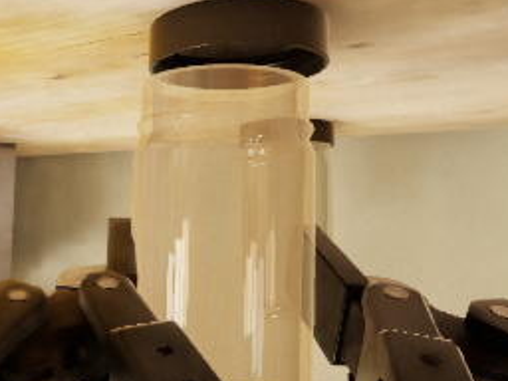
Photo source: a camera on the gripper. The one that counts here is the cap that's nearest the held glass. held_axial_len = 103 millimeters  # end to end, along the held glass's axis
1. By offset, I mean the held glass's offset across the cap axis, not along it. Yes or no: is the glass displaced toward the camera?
Yes
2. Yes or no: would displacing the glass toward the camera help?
No
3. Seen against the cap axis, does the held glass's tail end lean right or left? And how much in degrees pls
1° left
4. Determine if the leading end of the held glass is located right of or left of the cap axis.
left
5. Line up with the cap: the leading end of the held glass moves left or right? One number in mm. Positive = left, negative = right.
-3.3
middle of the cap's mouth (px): (235, 69)
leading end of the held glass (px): (223, 86)
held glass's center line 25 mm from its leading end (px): (221, 176)
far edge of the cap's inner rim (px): (234, 89)
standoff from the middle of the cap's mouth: 5.9 mm
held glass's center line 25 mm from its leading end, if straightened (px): (223, 176)
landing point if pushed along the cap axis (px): (223, 65)
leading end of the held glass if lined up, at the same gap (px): (235, 89)
